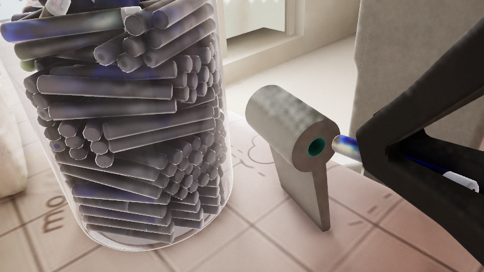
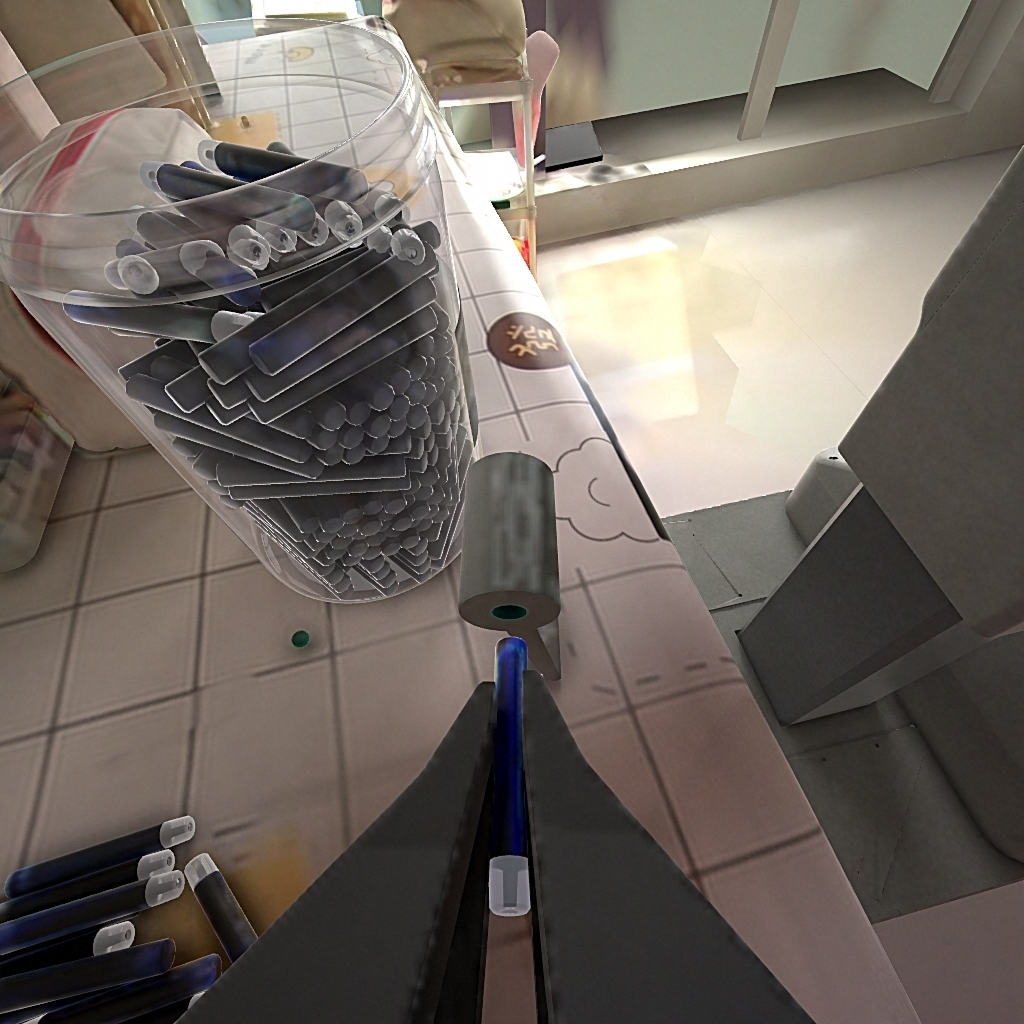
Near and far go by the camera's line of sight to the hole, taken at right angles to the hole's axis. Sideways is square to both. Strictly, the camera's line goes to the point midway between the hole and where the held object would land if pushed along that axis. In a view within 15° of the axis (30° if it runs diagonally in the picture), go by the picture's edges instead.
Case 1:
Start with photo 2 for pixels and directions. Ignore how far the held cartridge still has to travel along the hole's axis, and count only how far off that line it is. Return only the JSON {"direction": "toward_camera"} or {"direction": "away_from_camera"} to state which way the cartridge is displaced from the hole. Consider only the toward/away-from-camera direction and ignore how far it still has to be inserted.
{"direction": "toward_camera"}
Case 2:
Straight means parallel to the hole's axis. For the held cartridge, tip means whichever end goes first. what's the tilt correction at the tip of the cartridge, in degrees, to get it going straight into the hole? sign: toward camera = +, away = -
+14.4°
